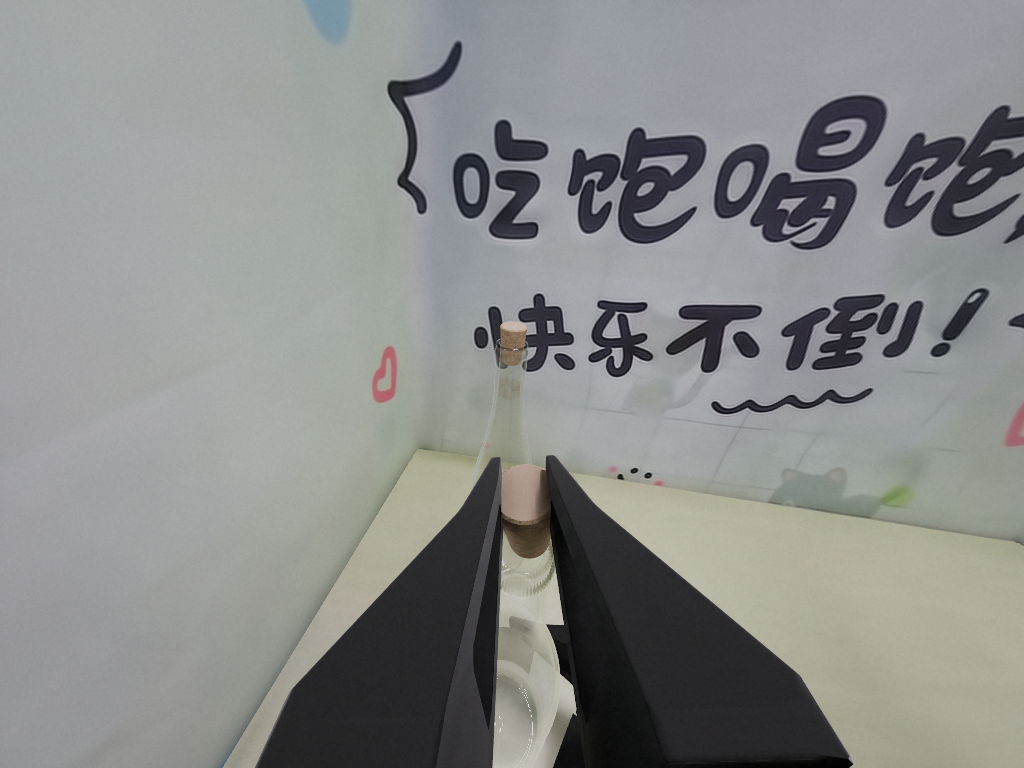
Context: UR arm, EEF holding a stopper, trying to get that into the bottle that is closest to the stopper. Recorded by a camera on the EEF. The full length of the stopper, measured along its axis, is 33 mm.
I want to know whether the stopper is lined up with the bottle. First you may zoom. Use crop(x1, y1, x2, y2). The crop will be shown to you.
crop(430, 470, 620, 660)
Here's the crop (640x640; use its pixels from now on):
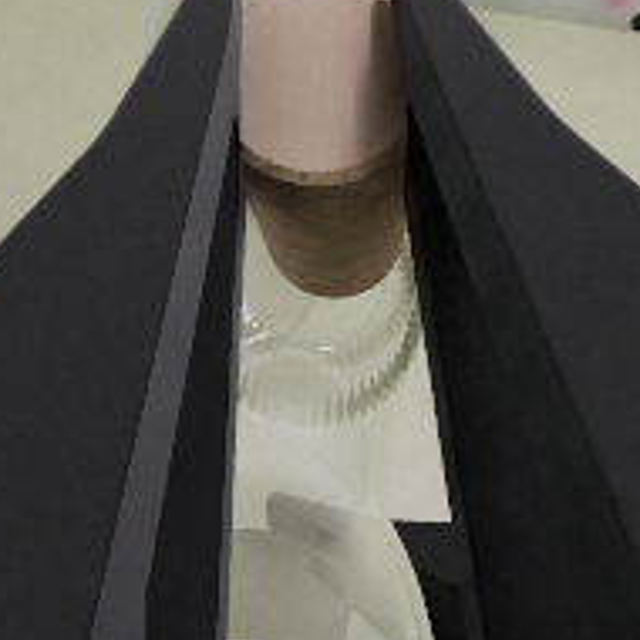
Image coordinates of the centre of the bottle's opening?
(312, 246)
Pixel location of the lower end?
(334, 227)
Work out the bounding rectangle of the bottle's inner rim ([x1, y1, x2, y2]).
[228, 170, 397, 333]
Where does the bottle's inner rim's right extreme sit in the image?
(397, 263)
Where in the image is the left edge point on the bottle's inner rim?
(229, 230)
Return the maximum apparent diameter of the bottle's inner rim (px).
173
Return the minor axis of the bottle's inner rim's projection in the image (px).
159
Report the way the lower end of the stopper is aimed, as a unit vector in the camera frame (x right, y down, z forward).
[0.08, 0.78, 0.62]
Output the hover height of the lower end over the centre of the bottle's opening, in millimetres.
12.7
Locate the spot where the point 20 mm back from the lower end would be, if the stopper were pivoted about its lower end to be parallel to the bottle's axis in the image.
(350, 119)
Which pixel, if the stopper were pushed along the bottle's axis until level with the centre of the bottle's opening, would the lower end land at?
(325, 287)
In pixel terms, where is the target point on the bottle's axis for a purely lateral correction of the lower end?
(320, 187)
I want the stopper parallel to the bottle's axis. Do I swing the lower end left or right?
left
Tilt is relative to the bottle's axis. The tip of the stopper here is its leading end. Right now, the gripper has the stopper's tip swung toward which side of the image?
Right
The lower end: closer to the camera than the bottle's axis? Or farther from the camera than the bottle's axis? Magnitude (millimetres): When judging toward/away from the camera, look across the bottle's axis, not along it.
4.9 mm closer
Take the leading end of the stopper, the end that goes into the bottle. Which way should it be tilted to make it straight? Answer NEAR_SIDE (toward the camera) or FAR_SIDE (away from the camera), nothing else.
NEAR_SIDE
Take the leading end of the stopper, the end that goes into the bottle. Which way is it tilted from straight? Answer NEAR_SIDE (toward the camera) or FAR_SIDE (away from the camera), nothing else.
FAR_SIDE
